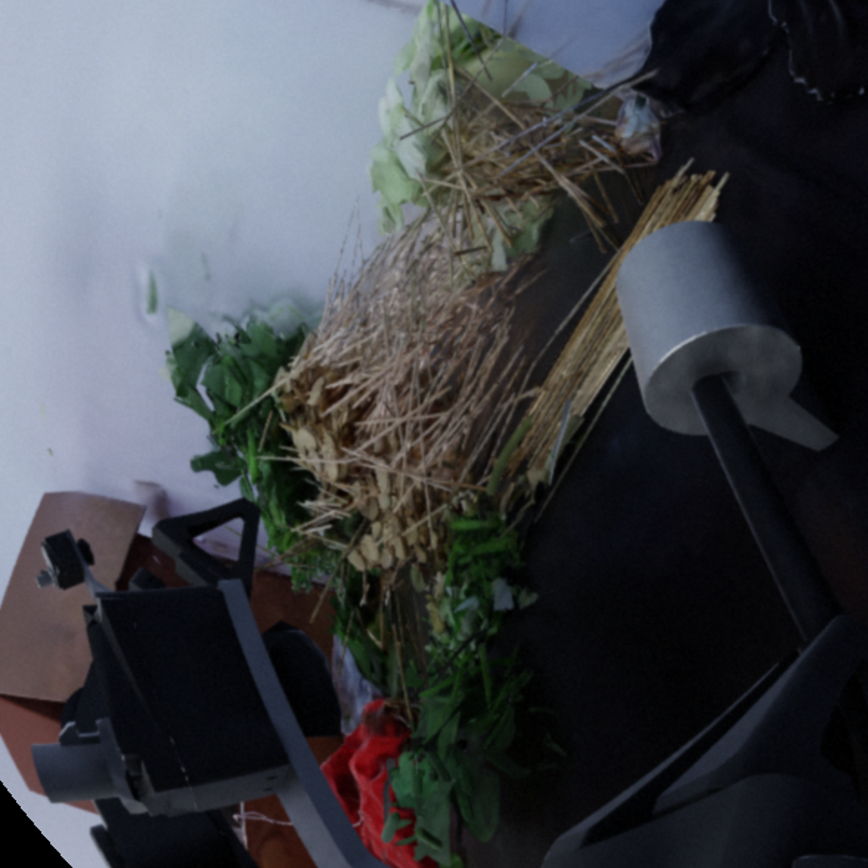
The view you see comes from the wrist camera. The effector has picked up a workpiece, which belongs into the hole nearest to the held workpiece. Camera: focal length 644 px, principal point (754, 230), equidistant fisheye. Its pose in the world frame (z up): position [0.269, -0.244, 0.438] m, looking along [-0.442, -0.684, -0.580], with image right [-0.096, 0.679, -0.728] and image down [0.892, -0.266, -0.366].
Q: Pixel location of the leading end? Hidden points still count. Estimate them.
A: (708, 388)

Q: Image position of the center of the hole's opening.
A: (725, 385)

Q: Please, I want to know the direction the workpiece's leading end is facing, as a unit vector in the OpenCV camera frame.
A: [-0.36, -0.52, 0.77]

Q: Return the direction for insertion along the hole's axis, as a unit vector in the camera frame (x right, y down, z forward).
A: [-0.31, -0.58, 0.76]

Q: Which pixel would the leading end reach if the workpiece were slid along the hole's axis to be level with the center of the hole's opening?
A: (704, 375)

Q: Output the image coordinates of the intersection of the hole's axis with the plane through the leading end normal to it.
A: (730, 397)

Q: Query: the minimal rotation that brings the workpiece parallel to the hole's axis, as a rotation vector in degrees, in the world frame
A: [0, 0, -4]

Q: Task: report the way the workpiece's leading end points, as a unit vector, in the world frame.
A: [-0.77, -0.64, 0.01]

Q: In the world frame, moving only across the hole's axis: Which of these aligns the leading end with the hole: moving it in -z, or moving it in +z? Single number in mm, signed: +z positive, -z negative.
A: -10.5

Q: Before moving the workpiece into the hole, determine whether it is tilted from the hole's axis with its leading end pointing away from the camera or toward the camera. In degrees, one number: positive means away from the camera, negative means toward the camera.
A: 3

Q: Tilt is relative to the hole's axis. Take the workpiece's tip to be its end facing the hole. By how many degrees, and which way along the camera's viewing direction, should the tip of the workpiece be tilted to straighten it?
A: 3° toward the camera

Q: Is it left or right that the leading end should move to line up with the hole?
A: right

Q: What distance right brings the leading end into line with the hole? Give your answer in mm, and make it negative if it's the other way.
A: 5.7

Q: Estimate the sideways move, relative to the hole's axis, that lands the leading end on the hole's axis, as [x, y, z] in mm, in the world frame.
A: [0.8, -1.1, -10.5]

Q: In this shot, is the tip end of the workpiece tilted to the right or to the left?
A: It's tilted to the left.

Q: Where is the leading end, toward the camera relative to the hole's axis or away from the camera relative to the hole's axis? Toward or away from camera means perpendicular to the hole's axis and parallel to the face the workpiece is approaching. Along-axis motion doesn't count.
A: toward
